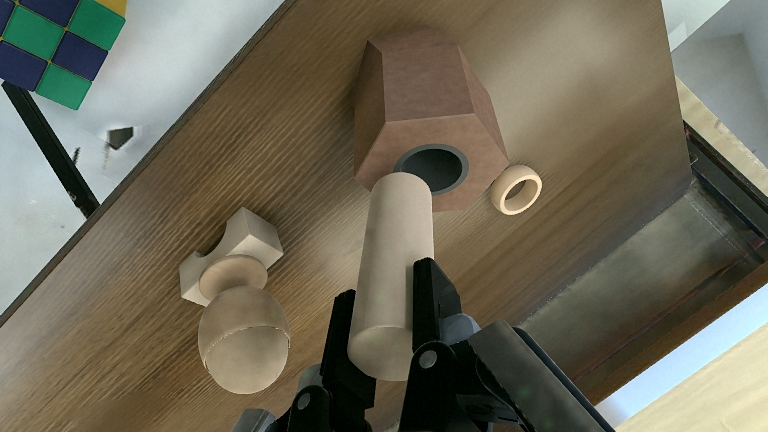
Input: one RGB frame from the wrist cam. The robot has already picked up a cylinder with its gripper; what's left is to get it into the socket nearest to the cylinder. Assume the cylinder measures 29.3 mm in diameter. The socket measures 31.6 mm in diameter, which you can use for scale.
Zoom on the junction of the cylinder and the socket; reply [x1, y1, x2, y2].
[270, 20, 620, 370]
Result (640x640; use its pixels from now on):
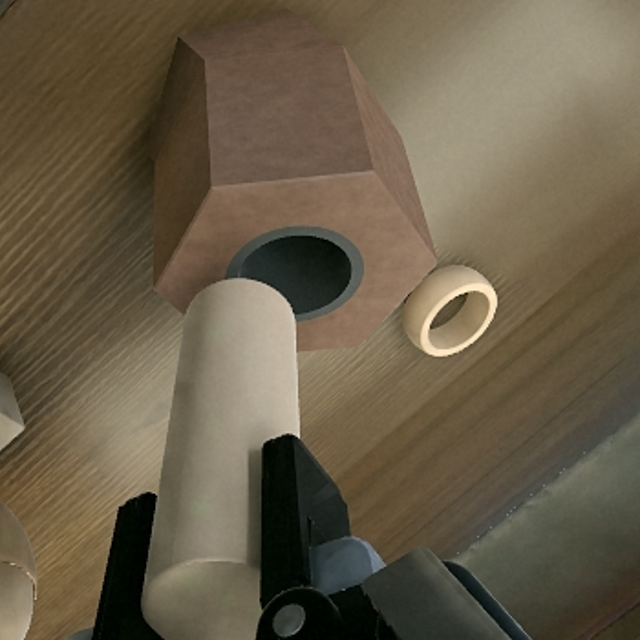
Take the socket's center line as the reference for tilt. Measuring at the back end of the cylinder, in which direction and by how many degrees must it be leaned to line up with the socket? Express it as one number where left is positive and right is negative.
-4°
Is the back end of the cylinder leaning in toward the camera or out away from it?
toward
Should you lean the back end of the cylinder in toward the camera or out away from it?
away
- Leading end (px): [239, 323]
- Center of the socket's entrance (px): [294, 277]
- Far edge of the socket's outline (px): [296, 314]
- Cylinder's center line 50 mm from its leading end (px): [232, 455]
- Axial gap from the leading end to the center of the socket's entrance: 15.2 mm
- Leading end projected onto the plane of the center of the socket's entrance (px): [236, 282]
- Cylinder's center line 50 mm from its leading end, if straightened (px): [252, 491]
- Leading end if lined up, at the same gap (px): [300, 319]
